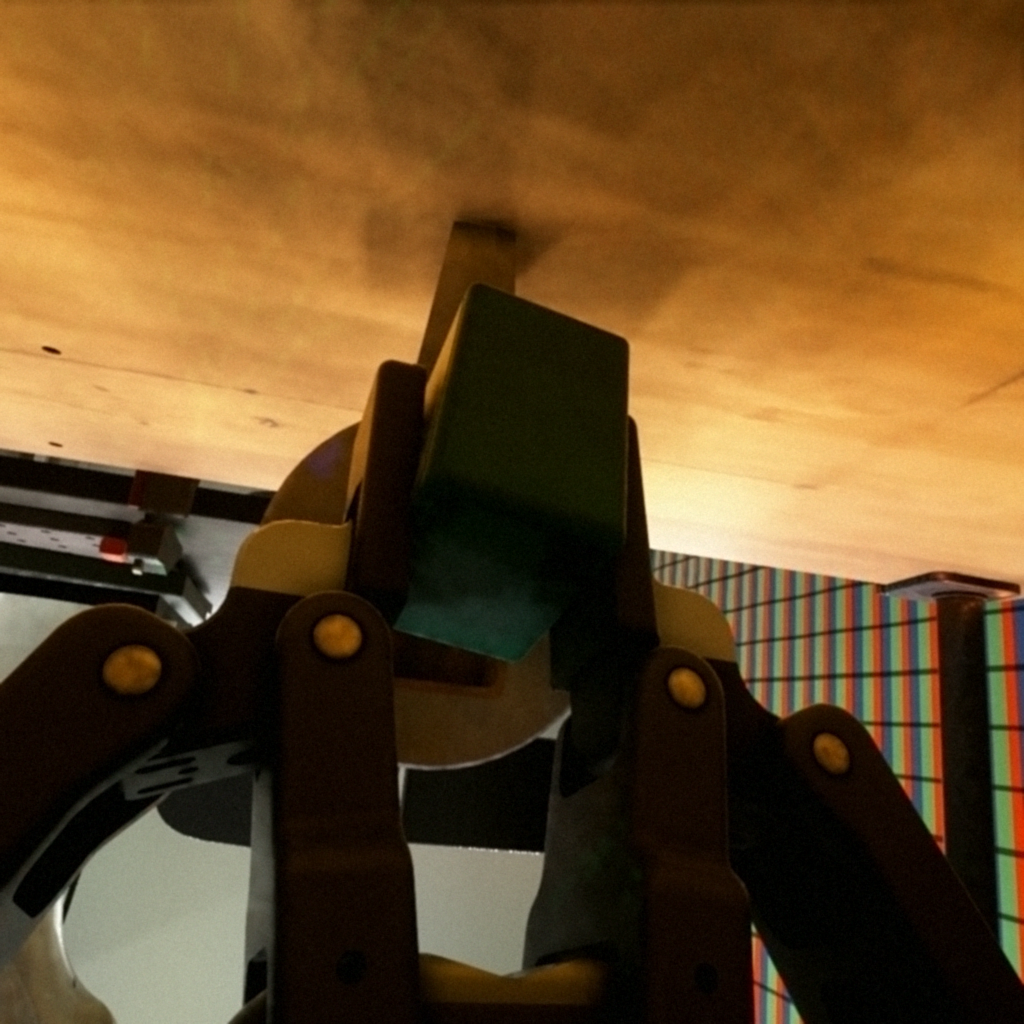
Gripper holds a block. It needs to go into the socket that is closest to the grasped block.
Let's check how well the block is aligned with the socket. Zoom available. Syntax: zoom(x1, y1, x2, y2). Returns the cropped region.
zoom(210, 330, 660, 780)
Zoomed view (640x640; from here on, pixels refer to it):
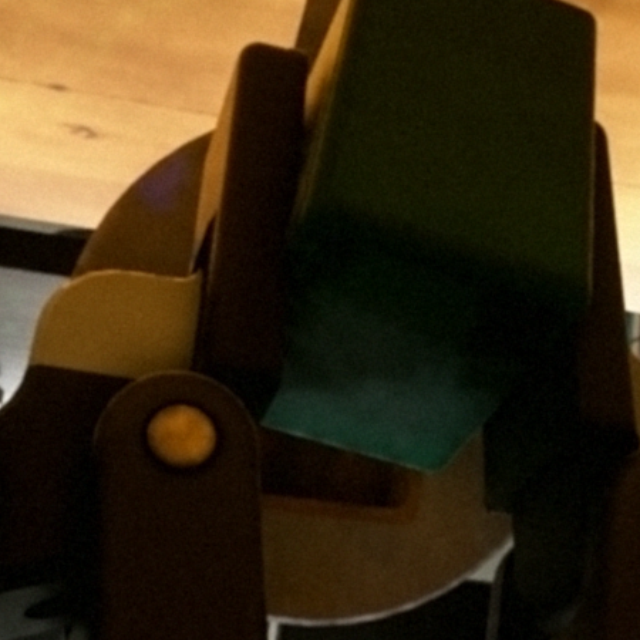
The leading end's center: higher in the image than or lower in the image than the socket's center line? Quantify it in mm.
Higher, 0.2 mm
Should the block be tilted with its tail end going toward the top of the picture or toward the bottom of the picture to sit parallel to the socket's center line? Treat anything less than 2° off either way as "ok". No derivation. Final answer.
Down
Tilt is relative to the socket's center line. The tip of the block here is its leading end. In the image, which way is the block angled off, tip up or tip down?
Tip down
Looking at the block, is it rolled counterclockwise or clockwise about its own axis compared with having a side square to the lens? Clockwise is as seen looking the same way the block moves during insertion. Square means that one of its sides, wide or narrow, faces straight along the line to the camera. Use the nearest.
Counterclockwise
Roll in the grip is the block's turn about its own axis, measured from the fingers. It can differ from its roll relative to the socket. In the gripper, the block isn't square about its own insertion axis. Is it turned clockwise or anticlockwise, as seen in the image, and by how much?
clockwise, 7.3°
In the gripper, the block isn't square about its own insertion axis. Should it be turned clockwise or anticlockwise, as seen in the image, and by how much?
anticlockwise, 7.3°
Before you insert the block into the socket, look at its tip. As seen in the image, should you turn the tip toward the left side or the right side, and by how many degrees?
The right side, 11.8 degrees
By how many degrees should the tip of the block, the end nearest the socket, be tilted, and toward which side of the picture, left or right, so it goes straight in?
11.8° to the right
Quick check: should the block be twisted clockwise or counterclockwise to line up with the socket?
counterclockwise
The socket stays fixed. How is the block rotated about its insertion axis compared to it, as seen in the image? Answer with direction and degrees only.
clockwise 6.4 degrees
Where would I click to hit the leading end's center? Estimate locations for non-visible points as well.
(355, 301)
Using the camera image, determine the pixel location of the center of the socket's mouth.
(326, 352)
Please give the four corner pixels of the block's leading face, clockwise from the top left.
(280, 145), (470, 209), (440, 481), (209, 416)
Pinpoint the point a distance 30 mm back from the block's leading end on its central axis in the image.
(452, 137)
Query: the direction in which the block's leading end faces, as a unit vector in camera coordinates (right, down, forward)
[-0.36, 0.55, 0.75]
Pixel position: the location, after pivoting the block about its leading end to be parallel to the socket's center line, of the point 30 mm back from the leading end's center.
(391, 232)
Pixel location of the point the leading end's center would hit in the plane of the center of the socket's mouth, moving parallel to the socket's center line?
(328, 351)
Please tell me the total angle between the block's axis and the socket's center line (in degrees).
23.9°
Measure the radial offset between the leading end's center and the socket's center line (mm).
0.3 mm
